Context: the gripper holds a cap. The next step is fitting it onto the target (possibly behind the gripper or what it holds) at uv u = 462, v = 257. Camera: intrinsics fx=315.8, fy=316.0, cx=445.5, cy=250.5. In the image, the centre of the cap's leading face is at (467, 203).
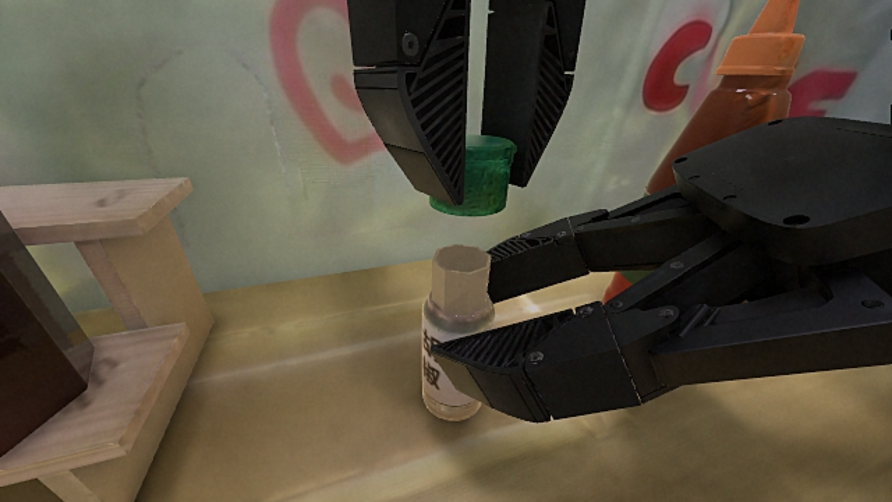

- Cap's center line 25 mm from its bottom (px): (470, 142)
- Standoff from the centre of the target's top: 25.5 mm
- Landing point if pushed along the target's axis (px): (463, 253)
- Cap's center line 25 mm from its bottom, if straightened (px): (471, 143)
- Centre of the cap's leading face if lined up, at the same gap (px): (465, 206)
